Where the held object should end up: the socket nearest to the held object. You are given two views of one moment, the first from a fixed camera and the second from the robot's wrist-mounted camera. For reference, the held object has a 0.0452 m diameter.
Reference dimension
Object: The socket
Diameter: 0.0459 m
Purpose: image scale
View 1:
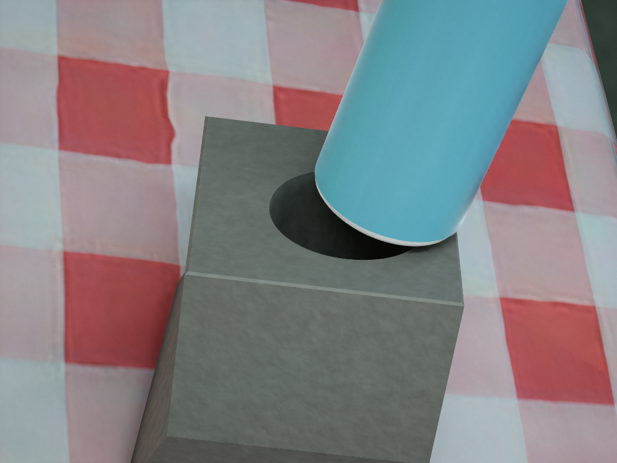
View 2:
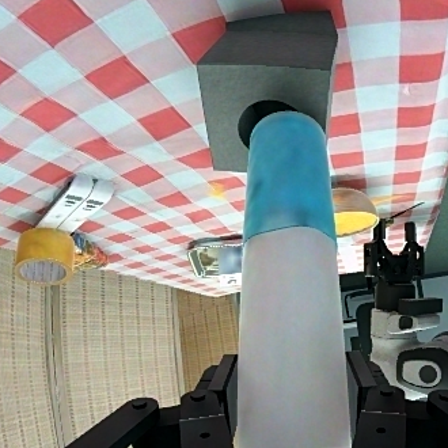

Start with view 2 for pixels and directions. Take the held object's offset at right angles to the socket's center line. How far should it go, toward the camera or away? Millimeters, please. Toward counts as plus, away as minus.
-3.0 mm
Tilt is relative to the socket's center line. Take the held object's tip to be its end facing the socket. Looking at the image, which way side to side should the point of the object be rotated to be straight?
Right
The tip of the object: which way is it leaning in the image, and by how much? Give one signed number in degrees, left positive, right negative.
11.1°
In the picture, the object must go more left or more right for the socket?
More left
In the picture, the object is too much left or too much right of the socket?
Too much right
